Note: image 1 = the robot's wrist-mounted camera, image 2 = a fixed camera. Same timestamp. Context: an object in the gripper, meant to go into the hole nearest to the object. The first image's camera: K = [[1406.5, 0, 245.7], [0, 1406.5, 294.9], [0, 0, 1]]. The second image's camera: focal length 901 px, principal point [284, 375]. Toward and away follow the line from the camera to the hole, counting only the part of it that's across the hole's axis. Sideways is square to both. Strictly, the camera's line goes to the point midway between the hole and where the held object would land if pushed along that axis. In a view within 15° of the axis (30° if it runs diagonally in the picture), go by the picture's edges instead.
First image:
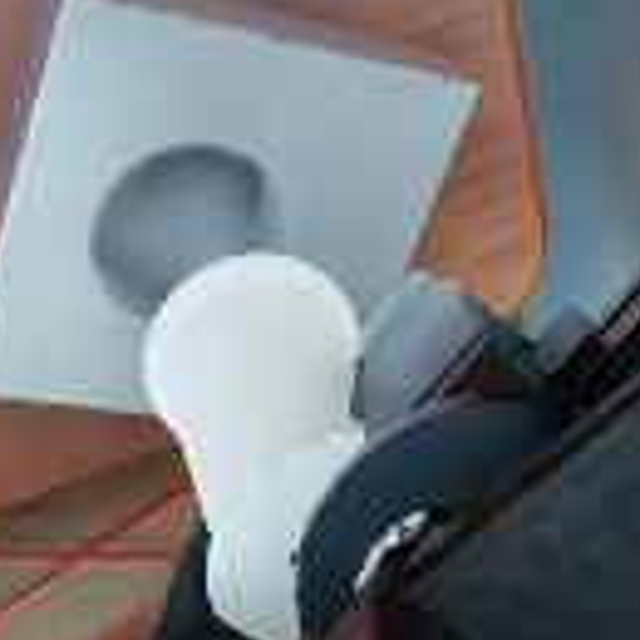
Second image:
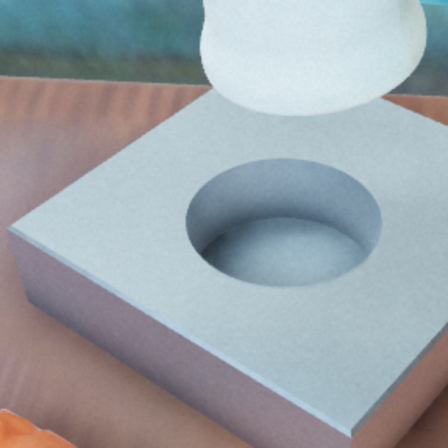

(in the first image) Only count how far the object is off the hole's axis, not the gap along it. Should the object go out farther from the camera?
No

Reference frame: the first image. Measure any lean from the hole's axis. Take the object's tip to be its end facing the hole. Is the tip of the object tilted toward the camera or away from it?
away

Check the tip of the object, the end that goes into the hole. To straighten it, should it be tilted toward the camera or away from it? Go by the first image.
Toward the camera

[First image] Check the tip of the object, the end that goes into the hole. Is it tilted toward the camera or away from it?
Away from it
